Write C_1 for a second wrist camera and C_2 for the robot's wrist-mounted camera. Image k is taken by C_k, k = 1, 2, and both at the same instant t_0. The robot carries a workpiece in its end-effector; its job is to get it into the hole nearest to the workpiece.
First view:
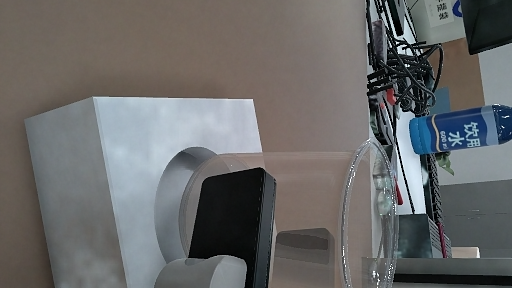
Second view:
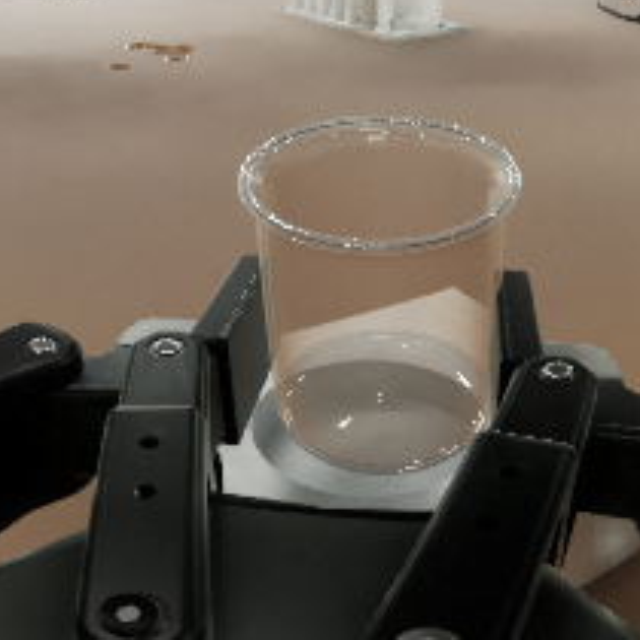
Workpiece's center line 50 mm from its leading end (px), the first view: (347, 226)
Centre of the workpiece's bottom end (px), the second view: (384, 408)
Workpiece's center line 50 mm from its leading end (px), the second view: (379, 212)
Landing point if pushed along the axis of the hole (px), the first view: (209, 214)
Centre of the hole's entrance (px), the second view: (369, 421)
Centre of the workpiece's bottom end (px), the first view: (216, 214)
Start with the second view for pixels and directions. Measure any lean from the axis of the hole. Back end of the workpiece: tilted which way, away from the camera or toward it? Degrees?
Toward the camera, 7.7°
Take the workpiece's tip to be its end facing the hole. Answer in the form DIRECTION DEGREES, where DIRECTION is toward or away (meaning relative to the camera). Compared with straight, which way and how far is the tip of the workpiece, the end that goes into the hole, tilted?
away 7.7
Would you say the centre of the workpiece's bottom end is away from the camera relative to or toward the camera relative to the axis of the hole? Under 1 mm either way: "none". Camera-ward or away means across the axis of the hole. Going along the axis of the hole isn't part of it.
none
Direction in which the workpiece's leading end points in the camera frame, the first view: [-0.83, 0.03, 0.56]
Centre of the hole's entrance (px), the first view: (204, 213)
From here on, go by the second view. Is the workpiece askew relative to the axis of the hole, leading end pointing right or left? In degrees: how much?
Right, 0.6 deg
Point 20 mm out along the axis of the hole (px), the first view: (250, 209)
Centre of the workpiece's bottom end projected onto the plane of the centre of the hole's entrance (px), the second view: (384, 419)
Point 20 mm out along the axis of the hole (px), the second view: (367, 345)
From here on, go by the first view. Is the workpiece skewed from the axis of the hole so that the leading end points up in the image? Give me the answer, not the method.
Yes
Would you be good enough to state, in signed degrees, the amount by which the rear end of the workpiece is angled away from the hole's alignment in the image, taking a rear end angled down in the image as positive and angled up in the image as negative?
+7.2°
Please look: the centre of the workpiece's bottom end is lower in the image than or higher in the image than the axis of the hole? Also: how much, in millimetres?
Lower, 0.5 mm
